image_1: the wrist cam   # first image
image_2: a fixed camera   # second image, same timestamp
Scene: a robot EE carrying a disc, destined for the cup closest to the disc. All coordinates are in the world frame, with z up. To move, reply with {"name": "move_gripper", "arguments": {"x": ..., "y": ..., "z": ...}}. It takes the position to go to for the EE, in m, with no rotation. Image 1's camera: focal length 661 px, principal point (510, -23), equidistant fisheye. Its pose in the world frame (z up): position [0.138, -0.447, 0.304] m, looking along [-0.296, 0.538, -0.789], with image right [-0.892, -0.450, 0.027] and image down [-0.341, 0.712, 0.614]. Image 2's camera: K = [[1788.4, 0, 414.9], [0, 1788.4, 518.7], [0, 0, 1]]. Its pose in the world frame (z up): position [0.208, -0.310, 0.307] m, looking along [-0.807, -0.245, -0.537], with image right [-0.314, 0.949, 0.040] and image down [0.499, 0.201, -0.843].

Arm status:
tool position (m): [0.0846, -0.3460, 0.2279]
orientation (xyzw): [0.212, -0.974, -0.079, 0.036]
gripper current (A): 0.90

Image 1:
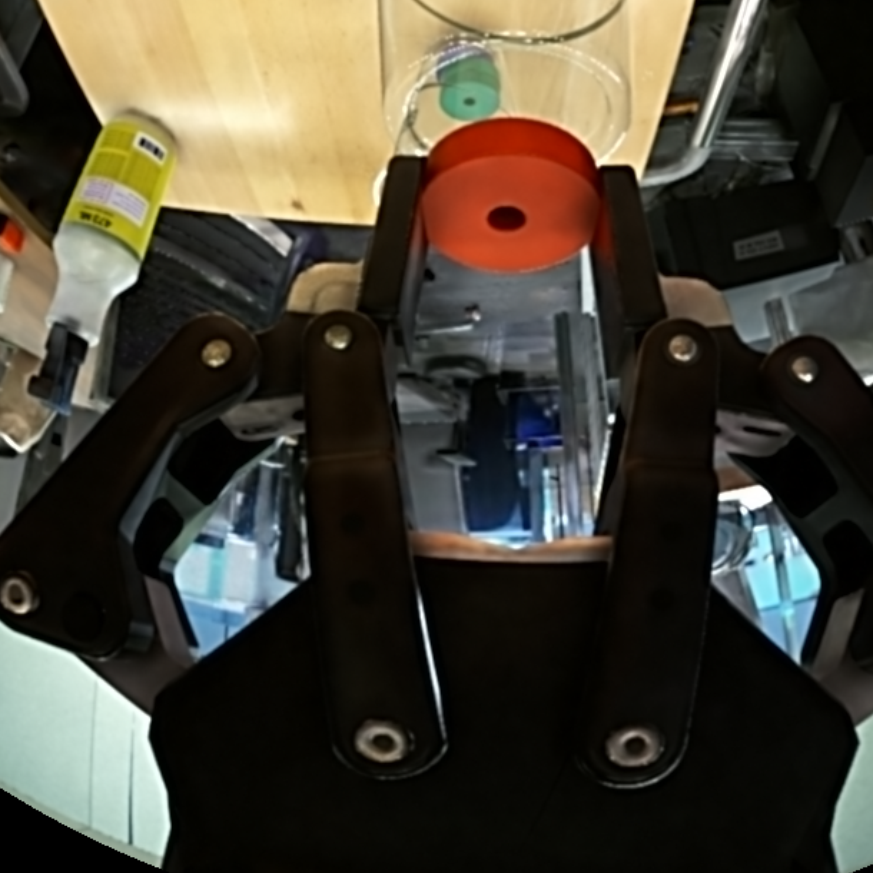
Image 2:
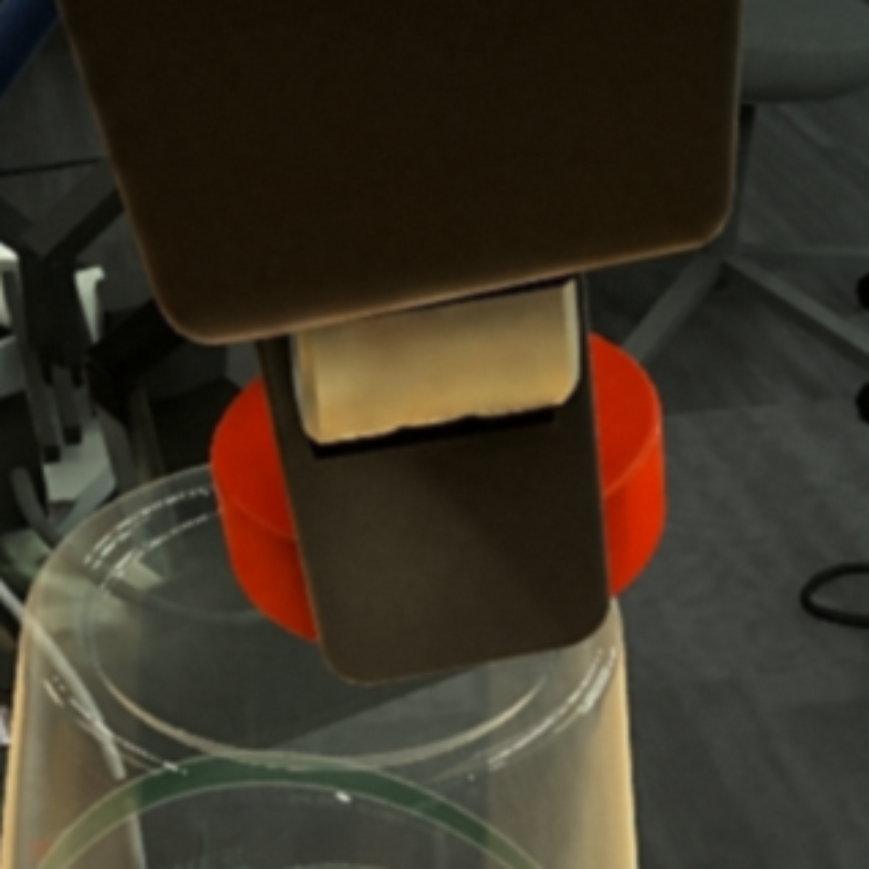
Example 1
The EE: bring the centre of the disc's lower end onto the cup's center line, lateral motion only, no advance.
{"name": "move_gripper", "arguments": {"x": 0.0892, "y": -0.3552, "z": 0.2279}}
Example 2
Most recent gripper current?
0.90 A
